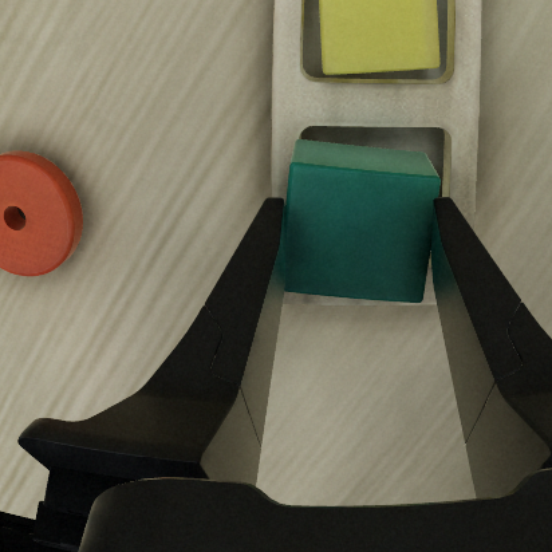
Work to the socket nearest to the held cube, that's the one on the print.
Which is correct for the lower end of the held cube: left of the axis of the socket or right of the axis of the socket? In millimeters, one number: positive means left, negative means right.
5

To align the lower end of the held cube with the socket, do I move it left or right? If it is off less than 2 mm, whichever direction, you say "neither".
Right

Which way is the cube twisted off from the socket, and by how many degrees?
Clockwise, 5°

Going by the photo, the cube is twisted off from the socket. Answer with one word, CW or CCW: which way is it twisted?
CW

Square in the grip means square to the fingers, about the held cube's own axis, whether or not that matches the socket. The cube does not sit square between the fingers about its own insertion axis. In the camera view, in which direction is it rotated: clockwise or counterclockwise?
Clockwise

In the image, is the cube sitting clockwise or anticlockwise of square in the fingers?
clockwise

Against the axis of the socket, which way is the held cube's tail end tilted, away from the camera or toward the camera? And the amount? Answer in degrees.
Away, 3°

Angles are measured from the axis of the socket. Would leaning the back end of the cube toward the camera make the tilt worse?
No
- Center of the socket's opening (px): (374, 199)
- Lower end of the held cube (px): (354, 203)
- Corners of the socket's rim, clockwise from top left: (298, 124), (452, 127), (446, 267), (297, 266)
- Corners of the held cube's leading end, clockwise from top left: (295, 137), (426, 151), (410, 264), (283, 252)
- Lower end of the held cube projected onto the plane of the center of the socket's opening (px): (353, 201)
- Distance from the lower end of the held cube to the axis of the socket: 5 mm
